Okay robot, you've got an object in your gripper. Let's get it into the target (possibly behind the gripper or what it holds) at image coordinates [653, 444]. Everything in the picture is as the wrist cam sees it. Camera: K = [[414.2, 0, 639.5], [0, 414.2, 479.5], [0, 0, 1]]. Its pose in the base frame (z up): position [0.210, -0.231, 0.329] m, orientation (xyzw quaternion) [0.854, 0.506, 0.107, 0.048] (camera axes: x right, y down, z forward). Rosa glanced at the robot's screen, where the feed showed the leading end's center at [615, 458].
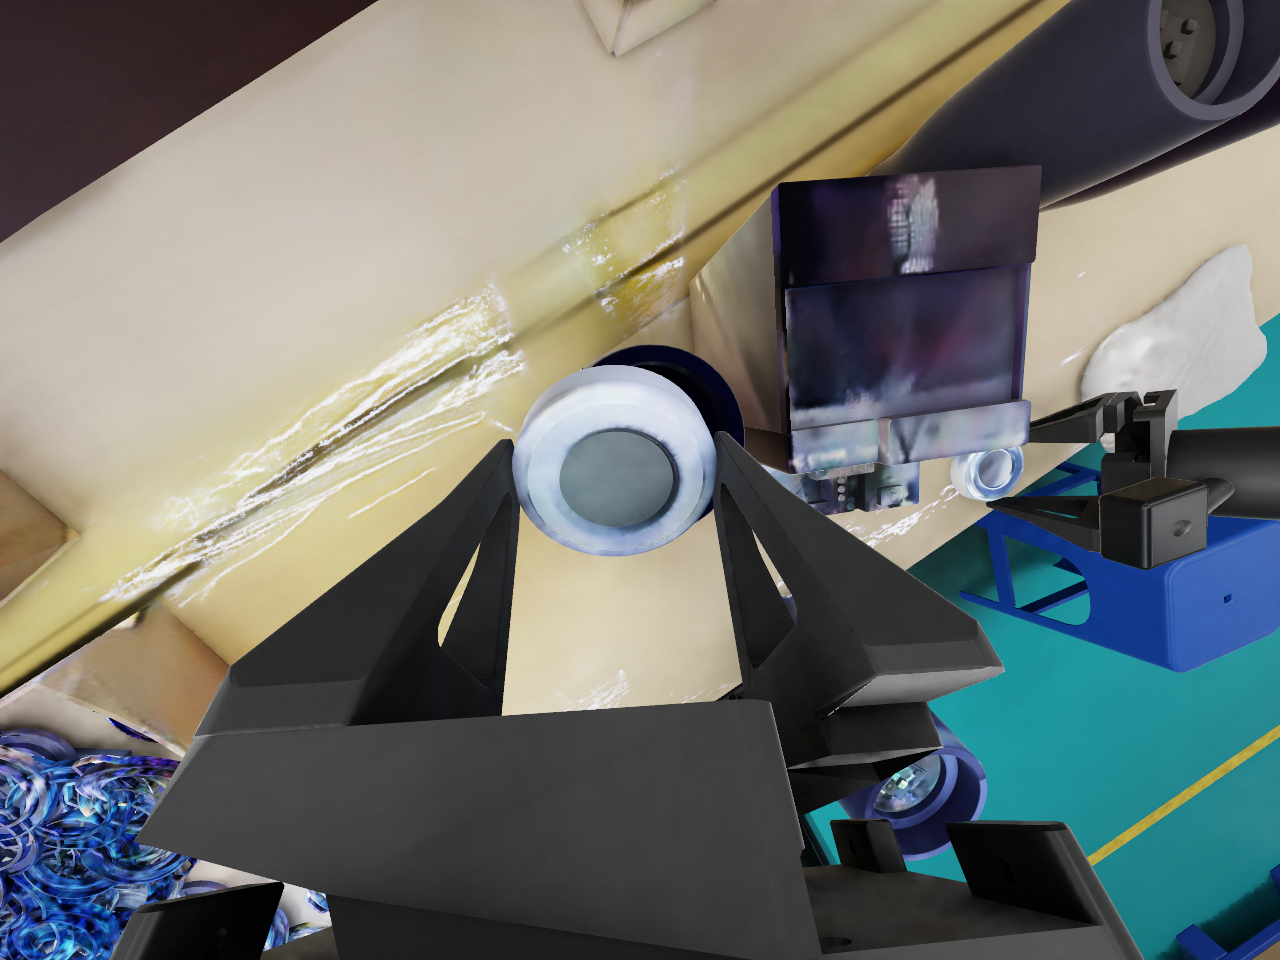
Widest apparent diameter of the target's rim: 161 px
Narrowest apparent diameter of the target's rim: 155 px
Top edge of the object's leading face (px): [615, 364]
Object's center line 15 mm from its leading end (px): [616, 483]
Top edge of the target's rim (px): [654, 361]
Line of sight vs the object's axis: 29.8°
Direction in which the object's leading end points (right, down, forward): [-0.07, -0.54, 0.84]
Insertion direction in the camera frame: [-0.13, -0.19, 0.97]

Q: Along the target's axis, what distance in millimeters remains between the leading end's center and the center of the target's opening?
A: Can't tell exactly when looking along the axis: about 24 to 41 mm. A side view would settle it.
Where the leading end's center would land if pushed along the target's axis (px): [610, 448]
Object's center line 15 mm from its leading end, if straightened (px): [619, 465]

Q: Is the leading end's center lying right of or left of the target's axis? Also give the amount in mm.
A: Left, 17 mm

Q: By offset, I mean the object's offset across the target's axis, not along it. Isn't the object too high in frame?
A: No

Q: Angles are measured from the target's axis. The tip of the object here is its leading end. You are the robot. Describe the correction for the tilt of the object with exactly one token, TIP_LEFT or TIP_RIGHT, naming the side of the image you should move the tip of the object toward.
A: TIP_LEFT

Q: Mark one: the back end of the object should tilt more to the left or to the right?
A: right

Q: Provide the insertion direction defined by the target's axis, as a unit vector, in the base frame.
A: [0.00, 0.00, -1.00]

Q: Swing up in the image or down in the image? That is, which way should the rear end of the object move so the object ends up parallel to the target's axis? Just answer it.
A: Up

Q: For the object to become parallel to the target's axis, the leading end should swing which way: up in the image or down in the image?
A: Down

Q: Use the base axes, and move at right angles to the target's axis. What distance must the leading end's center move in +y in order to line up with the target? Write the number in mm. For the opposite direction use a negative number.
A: 15

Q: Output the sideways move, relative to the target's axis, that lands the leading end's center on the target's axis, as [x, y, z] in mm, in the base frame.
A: [6.8, 15.4, 0.0]

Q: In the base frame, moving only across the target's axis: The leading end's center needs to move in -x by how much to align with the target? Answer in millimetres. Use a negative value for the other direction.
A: -7

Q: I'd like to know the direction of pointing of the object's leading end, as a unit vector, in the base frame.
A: [-0.30, 0.22, -0.93]
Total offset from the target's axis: 17 mm
